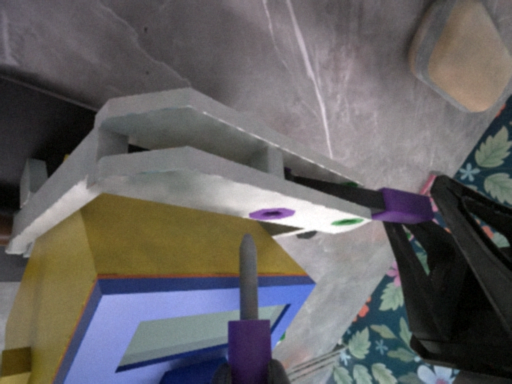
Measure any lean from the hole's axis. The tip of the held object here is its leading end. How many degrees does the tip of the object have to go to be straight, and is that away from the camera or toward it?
6°, toward the camera
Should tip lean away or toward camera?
toward
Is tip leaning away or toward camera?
away
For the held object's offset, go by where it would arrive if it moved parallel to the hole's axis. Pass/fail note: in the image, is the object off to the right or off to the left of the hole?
Off to the left
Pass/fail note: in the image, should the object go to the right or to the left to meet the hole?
To the right
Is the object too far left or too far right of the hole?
left
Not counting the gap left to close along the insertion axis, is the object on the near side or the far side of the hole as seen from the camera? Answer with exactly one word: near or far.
near
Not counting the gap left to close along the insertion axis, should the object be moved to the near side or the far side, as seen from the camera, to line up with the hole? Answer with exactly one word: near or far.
far
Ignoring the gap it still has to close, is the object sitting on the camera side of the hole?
Yes
